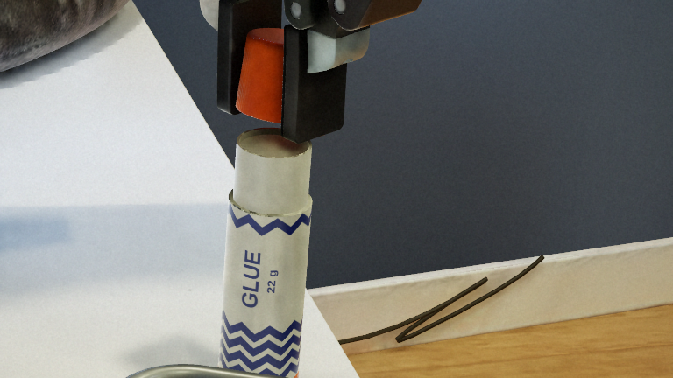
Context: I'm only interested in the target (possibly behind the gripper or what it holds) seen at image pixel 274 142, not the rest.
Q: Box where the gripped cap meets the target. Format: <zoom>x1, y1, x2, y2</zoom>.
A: <zoom>210, 60, 370, 220</zoom>
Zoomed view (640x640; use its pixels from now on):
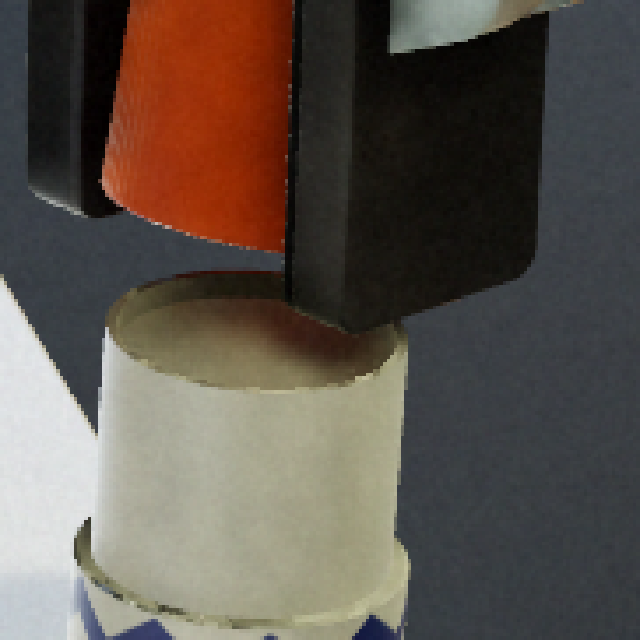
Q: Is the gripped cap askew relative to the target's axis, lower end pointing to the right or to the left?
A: left
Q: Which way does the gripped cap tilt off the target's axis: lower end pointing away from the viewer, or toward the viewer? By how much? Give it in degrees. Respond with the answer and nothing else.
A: toward, 9°
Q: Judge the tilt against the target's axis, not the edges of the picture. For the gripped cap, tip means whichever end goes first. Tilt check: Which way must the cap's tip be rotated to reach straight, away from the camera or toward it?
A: The tip must be rotated 9° away from the camera.
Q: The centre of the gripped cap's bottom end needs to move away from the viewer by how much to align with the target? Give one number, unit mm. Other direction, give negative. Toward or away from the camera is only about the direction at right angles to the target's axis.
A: -13
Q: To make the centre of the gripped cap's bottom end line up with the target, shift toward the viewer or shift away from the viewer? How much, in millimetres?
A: toward, 13 mm
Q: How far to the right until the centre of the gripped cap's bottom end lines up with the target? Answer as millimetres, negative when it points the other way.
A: 0
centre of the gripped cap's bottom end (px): (271, 210)
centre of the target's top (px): (257, 330)
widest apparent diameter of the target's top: 304 px
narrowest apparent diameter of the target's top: 122 px
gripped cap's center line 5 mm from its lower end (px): (280, 149)
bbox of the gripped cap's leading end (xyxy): [101, 161, 440, 260]
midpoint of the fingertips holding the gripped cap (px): (281, 238)
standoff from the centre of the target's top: 5 mm
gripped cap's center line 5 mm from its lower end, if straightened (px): (275, 151)
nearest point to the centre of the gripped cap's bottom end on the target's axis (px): (261, 276)
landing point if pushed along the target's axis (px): (267, 263)
